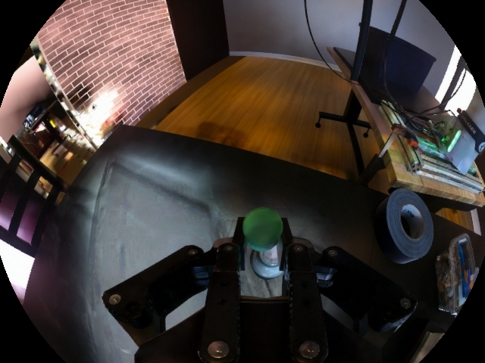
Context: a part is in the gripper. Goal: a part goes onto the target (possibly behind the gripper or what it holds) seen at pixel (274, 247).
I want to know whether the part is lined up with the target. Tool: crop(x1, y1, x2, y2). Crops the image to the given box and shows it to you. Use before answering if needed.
crop(220, 180, 320, 280)
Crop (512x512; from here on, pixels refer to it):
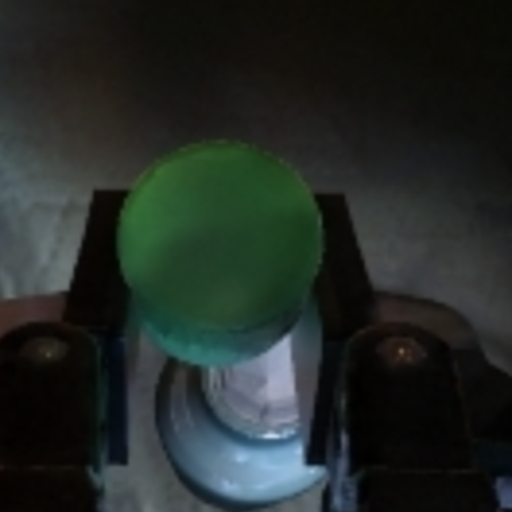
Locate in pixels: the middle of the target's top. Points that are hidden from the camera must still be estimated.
(280, 348)
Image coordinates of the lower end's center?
(217, 282)
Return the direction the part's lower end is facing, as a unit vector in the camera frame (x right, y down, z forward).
[0.08, 0.55, 0.83]
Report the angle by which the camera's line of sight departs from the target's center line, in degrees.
12°
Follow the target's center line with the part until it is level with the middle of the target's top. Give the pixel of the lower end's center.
(214, 314)
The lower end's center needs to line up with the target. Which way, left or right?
Right
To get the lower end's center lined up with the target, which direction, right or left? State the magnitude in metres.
Right, 0.0103 m
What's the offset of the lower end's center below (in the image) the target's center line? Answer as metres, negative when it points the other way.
-0.0062
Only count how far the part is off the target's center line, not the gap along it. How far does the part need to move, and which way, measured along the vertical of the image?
6.2 mm toward the bottom
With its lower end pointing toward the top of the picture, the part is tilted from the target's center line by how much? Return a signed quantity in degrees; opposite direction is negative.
0
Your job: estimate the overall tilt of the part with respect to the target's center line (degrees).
0°
